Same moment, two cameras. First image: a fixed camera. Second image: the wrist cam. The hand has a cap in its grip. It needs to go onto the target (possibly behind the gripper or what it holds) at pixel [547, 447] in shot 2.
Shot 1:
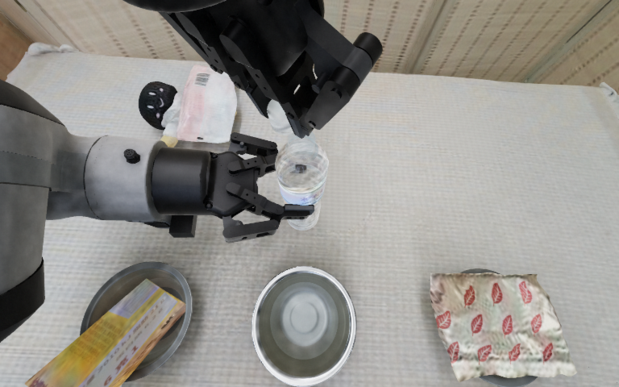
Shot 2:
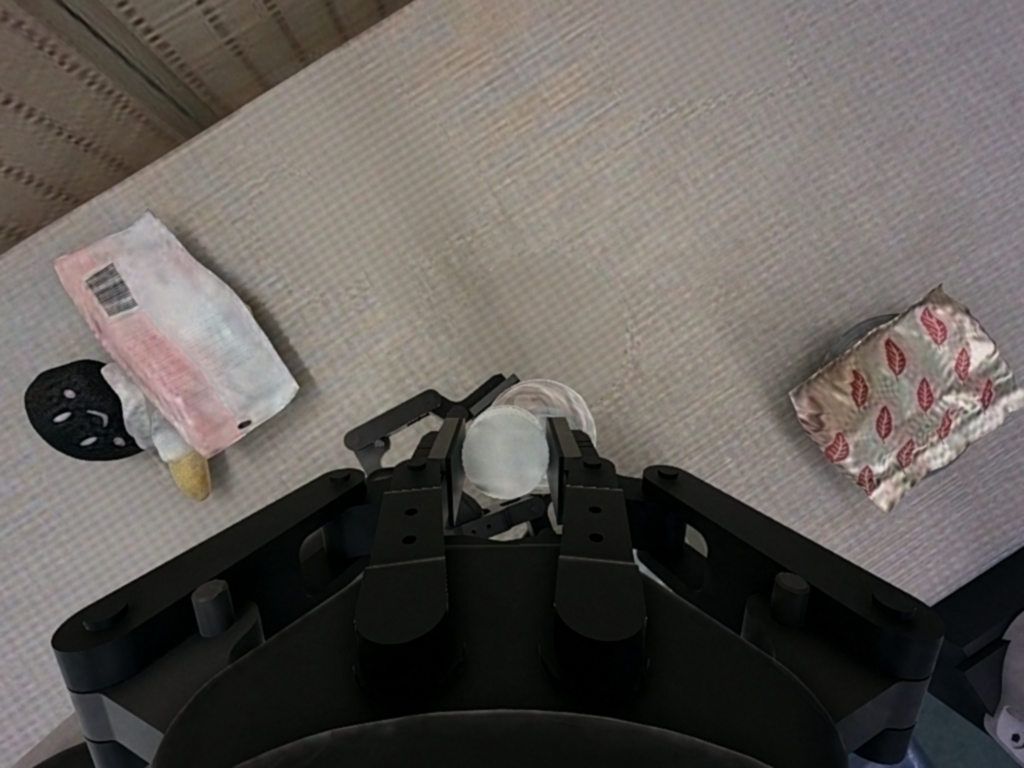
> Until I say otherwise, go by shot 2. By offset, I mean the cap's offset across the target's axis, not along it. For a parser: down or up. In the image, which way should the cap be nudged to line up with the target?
down

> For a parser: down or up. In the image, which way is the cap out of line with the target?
up

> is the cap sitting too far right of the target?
no

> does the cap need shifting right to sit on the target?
yes

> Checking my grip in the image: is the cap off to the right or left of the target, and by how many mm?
Left, 16 mm

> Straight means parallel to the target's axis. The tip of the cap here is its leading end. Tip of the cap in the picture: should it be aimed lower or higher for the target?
lower

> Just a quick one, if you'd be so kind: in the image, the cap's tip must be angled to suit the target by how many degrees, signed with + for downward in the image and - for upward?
+6°

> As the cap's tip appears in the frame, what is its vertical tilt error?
Tip tilted up
